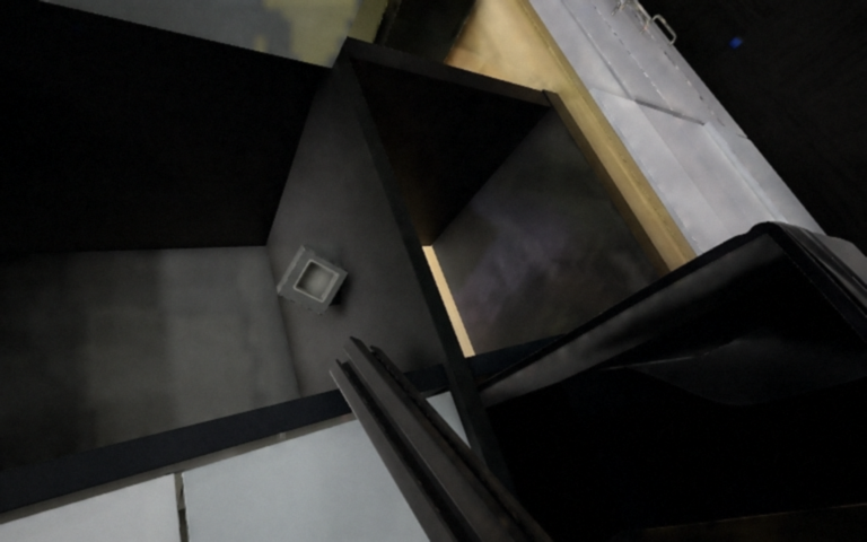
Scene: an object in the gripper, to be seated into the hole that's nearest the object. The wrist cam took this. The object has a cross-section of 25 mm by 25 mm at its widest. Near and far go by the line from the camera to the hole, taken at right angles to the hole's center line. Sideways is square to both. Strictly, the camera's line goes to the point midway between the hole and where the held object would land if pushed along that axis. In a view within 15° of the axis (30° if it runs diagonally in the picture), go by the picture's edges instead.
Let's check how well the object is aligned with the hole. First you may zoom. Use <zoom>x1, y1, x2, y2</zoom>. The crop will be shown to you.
<zoom>210, 210, 460, 460</zoom>
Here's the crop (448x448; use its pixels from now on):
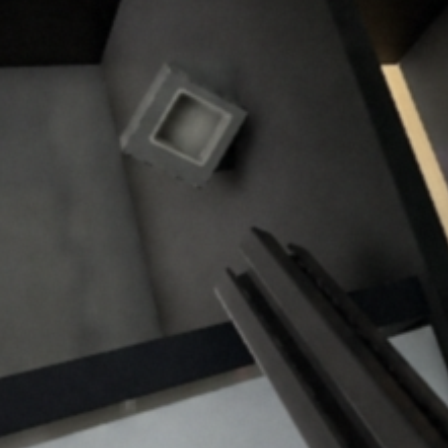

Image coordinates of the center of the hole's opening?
(191, 127)

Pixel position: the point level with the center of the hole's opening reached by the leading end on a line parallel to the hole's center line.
(199, 149)

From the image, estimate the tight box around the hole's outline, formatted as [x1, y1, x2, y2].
[152, 91, 229, 163]

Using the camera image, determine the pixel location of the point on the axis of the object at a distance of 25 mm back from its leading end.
(289, 305)

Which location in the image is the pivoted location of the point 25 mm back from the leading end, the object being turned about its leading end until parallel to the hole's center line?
(279, 302)

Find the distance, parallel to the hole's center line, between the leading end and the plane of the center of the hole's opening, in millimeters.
Unclear when looking along the axis: about 129 to 171 mm. A side view would help.

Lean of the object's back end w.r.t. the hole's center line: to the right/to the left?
right

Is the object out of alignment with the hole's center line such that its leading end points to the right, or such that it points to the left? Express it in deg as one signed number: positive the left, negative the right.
5

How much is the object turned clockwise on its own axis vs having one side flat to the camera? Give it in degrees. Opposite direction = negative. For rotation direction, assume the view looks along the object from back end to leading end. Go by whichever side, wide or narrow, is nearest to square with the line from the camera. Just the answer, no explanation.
-26

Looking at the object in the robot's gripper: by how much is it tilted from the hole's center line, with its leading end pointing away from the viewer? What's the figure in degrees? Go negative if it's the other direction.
-7

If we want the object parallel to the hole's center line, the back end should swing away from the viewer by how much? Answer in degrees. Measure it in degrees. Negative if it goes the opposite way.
-7

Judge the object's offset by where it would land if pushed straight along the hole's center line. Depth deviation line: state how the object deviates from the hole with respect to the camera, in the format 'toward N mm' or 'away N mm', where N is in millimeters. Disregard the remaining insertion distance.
away 12.6 mm

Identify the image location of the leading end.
(262, 269)
